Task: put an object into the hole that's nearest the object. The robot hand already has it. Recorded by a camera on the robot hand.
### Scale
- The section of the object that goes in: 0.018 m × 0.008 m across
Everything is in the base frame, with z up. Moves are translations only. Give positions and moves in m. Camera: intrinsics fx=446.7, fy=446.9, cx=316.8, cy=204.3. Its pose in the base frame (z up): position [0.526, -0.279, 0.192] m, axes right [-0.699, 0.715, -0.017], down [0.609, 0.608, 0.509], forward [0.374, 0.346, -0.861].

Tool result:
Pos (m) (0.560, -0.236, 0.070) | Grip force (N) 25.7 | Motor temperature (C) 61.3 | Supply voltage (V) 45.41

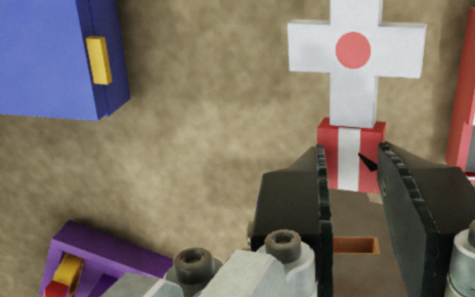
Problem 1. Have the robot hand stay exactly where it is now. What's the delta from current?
(0.000, 0.000, 0.000)

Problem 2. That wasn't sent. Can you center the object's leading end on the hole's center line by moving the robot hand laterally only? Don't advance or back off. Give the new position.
(0.560, -0.236, 0.062)
